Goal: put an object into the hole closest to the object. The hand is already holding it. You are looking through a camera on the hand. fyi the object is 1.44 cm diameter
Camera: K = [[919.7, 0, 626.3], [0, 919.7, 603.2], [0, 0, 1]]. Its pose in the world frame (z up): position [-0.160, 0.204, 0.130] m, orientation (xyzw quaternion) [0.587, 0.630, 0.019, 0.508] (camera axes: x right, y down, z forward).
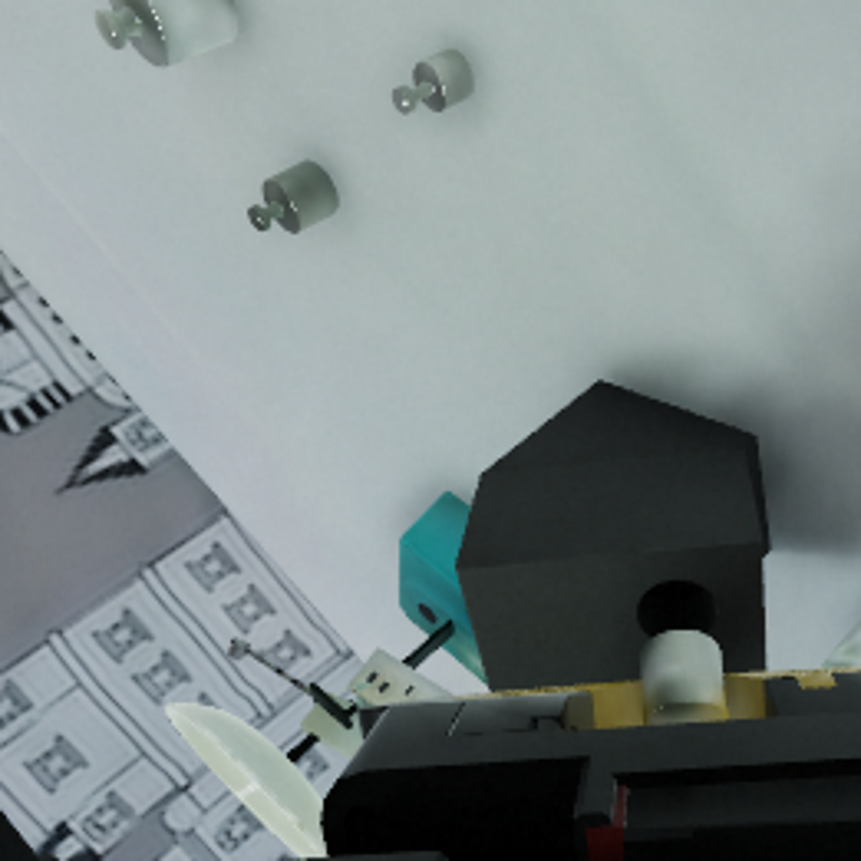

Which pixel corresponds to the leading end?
(679, 652)
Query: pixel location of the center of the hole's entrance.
(677, 613)
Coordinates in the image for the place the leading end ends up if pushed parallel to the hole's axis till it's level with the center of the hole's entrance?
(677, 619)
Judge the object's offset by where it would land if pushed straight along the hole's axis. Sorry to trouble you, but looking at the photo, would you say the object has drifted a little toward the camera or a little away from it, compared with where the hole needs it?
away
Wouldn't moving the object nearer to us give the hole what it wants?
Yes
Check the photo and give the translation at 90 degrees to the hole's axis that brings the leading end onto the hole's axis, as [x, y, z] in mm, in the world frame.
[-1.6, 0.0, -0.2]
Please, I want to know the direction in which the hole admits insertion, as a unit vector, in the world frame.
[0.09, -0.64, -0.76]
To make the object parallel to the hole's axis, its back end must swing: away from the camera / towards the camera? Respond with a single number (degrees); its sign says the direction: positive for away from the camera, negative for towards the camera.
-14.2
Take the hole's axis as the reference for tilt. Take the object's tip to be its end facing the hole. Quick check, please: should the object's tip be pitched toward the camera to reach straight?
No
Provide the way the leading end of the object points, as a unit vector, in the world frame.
[-0.15, -0.62, -0.77]
